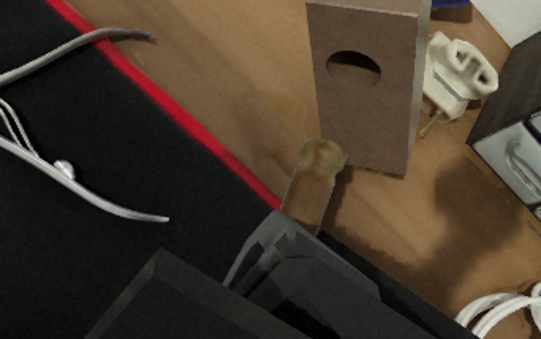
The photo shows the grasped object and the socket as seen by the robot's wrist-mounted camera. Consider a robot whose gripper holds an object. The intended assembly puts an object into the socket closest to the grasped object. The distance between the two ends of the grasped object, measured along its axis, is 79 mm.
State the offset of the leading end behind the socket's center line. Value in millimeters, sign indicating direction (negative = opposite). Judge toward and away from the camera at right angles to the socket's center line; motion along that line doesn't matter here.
2.6
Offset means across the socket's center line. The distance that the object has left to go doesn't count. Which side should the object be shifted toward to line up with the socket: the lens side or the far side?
the lens side
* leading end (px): (325, 148)
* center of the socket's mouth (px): (353, 70)
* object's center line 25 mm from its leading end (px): (304, 211)
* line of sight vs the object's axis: 55°
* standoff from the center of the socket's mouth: 34.0 mm
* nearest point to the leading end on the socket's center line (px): (328, 144)
